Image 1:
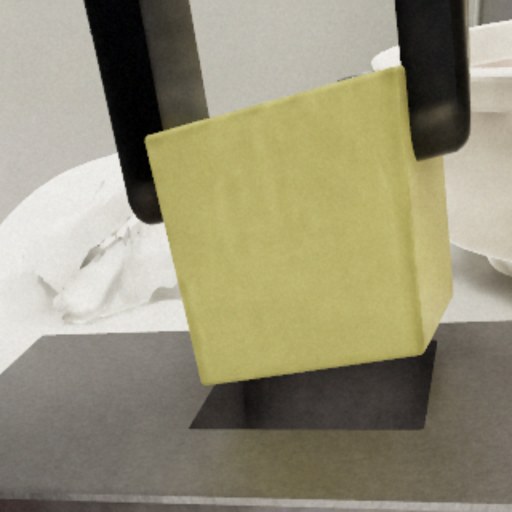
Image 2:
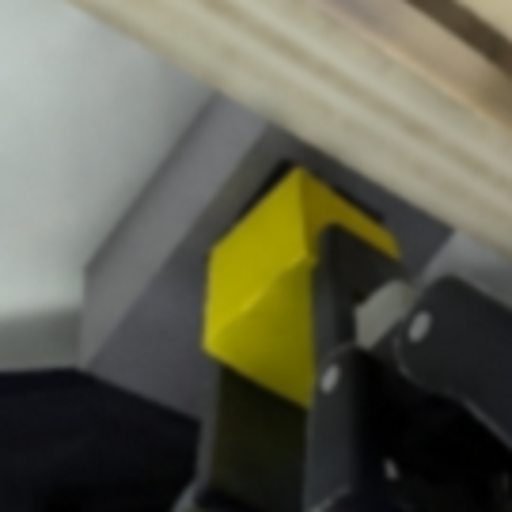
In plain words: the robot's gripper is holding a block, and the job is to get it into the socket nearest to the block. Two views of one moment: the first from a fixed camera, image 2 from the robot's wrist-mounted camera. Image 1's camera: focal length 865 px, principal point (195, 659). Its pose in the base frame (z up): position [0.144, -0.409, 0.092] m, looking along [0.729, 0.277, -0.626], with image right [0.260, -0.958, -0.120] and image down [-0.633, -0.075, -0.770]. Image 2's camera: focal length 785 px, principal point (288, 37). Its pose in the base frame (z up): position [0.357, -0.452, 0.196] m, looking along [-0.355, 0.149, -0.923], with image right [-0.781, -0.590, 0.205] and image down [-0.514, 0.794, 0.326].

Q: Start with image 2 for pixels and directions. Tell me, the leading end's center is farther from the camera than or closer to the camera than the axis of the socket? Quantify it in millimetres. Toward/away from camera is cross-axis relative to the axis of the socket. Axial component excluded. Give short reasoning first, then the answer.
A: Image 2: leading end at (302, 243), socket at (296, 238)
Image 1: leading end at (332, 340), socket at (319, 382)
Let g be the gap along the axis, d the offset away from image 2's camera, and s the offset to the right in image 2
s ≈ 0.9 mm
In image 2 it looks 1.6 mm out along the axis: 0.58 g + 0.81 d = 1.6
In image 1 it looks 5.5 mm out along the axis: 0.93 g - 0.27 d - 0.26 s = 5.5
Solving: g = 5.6 mm, d = -2.0 mm
Answer: closer, 2.0 mm

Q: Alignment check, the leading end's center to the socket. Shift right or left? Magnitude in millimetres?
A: left, 0.9 mm

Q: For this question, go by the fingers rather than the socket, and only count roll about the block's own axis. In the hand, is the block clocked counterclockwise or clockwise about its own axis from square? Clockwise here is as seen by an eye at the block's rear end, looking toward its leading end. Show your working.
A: Across its leading end, its midline runs from (259, 284) to (347, 201)
Square in the fingers, that would run from (263, 286) to (343, 198)
So it's rolled about 5° clockwise
Answer: clockwise

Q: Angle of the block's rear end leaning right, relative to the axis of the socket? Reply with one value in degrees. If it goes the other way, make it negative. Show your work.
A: Leading end at (302, 243)
20 mm back along its center line: (308, 305)
If it were straight, that would be at (324, 299)
The difference has a component of 17.1 px left
At about 4.92 px/mm, that's 17.1 / 4.92 = 3.5 mm
Its rear end leans asin(3.5 / 20) = 10° that way, so its leading end points right
Answer: -10

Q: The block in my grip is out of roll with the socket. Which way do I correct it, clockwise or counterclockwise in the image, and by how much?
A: Counterclockwise, by 4°.

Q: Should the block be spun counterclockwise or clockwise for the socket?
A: Counterclockwise

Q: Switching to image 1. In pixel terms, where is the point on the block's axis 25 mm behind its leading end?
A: (303, 140)

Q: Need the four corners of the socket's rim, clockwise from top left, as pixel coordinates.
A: (238, 344), (437, 339), (424, 429), (187, 429)

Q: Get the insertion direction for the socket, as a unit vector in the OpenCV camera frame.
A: [0.12, 0.77, 0.63]

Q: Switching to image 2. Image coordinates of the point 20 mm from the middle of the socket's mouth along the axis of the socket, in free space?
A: (316, 291)

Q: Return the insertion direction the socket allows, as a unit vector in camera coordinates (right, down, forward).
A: [-0.20, -0.33, 0.92]

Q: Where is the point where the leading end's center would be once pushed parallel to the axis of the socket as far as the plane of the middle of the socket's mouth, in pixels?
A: (297, 230)

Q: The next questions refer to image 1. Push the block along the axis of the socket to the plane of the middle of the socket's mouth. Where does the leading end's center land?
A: (333, 378)
